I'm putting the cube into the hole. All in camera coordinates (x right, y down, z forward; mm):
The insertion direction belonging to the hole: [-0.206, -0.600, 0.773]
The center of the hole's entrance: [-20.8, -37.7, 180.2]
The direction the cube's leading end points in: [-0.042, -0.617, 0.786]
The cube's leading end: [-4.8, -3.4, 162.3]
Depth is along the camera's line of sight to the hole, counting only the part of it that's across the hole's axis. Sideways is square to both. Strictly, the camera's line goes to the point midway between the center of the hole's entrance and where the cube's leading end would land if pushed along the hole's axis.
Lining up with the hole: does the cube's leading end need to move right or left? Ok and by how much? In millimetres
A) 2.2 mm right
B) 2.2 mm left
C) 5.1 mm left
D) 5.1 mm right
C

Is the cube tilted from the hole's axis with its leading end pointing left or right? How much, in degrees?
Right, 9 degrees

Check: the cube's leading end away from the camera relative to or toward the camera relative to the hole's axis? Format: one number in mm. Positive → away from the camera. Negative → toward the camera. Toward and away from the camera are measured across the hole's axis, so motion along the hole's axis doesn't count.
17.5
